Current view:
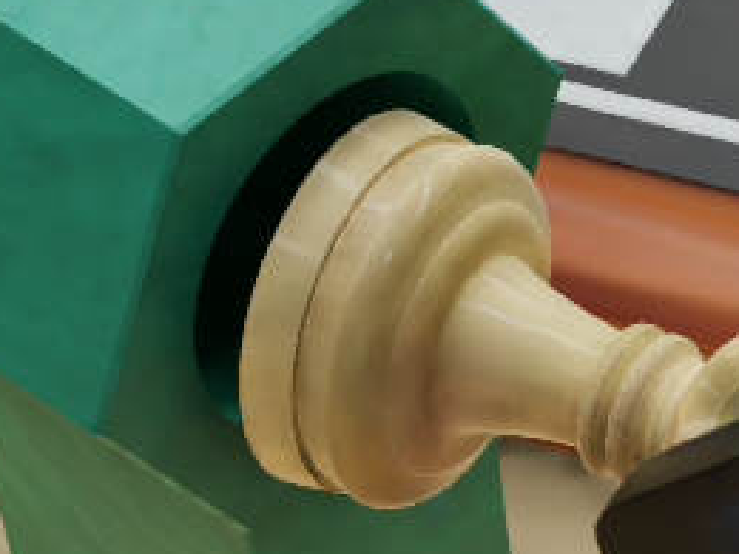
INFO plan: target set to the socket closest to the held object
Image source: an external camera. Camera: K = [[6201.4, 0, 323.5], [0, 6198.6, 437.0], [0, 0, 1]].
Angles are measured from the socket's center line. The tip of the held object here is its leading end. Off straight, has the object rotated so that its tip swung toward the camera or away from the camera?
Toward the camera
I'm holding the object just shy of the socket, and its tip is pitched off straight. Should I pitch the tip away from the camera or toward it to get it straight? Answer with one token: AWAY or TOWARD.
AWAY
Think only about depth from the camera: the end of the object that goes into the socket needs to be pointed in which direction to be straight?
Away from the camera
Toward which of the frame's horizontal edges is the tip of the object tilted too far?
Toward the bottom edge
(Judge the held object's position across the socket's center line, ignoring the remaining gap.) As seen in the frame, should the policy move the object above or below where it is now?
Above
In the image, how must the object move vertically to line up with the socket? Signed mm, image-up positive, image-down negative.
+2.5 mm
